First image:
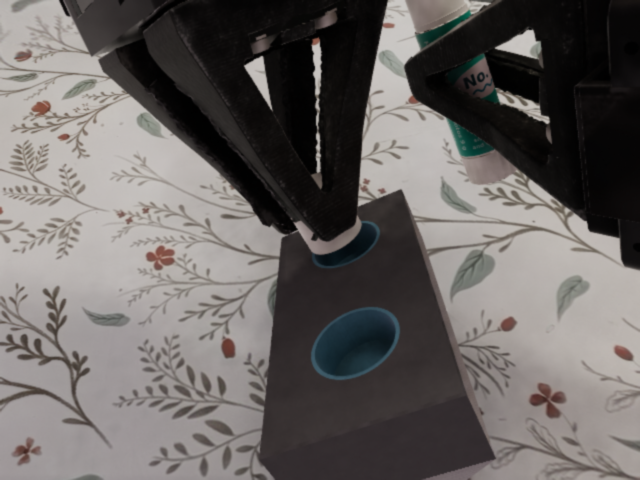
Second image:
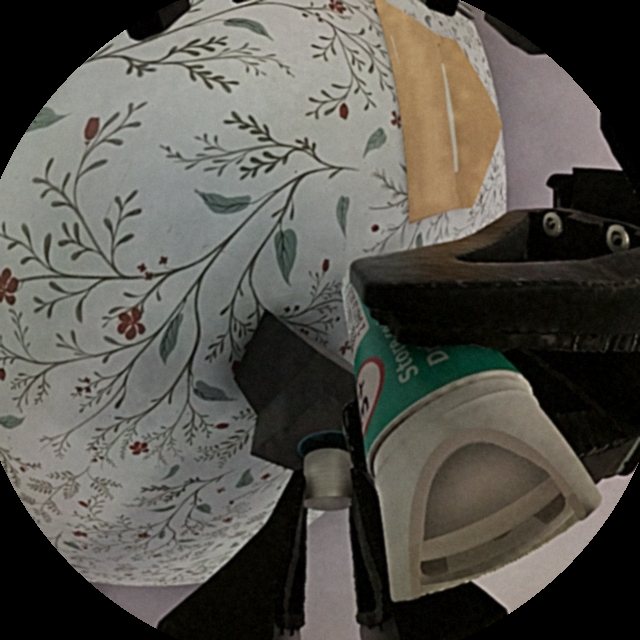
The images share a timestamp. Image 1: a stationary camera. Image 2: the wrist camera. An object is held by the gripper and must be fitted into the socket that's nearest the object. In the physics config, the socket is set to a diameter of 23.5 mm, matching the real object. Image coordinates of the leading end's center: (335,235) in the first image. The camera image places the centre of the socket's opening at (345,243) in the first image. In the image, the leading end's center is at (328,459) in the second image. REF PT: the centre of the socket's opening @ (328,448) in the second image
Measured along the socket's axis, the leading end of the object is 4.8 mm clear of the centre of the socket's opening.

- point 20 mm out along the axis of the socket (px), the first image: (321,197)
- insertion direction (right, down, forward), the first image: [0.42, 0.77, 0.48]
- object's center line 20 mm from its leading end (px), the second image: (329,503)
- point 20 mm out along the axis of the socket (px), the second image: (332,490)
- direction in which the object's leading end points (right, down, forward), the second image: [0.01, -0.47, 0.88]
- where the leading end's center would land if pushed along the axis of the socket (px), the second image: (327,450)
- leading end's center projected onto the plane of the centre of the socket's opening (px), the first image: (341,246)
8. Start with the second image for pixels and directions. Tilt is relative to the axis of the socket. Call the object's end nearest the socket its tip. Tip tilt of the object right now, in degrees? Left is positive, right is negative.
-4°
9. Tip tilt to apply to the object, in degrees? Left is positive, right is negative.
+4°
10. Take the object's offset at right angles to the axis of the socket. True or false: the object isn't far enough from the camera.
False
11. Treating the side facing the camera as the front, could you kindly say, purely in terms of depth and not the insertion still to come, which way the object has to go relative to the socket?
Toward the front
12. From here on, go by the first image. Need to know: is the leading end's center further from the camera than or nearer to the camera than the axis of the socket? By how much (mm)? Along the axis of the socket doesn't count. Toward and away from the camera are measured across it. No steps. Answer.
nearer, 0.7 mm
